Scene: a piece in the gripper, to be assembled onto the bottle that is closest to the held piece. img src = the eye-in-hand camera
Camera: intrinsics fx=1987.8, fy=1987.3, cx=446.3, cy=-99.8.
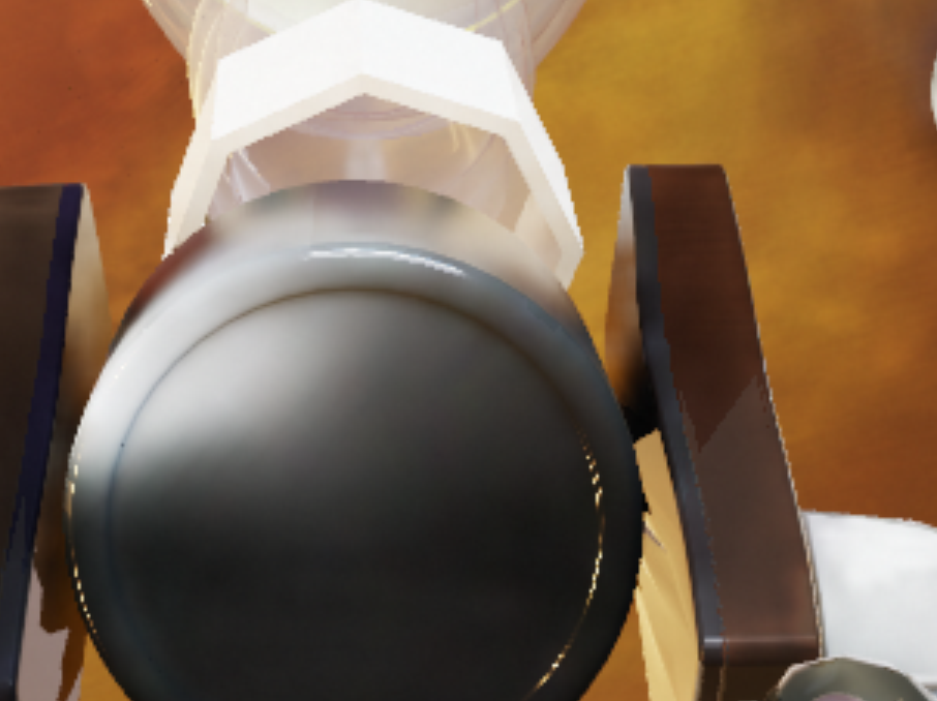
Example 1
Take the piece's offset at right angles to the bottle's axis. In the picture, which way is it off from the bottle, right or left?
left

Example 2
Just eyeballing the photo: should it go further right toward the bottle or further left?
It should go further right.

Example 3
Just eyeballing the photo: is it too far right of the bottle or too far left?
It's too far left.

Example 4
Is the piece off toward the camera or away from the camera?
away from the camera

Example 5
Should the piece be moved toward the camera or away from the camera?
toward the camera

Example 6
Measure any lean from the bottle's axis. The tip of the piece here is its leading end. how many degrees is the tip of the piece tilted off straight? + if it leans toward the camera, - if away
-13.4°

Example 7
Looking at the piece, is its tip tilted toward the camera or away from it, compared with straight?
away
